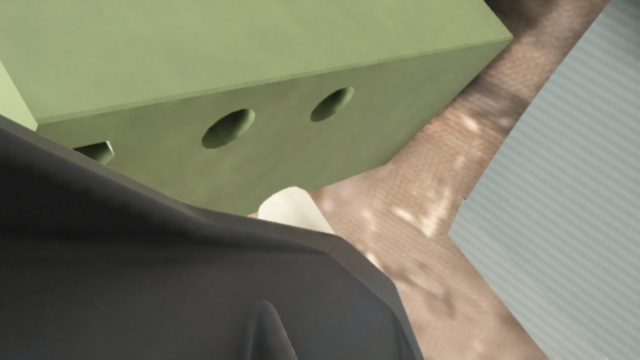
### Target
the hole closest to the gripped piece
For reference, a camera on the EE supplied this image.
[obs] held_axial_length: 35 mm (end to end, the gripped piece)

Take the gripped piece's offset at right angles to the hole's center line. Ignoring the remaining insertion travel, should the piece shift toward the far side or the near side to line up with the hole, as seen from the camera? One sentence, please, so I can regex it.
It should shift toward the near side.
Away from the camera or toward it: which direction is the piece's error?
Away from the camera.
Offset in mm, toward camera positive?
-2 mm
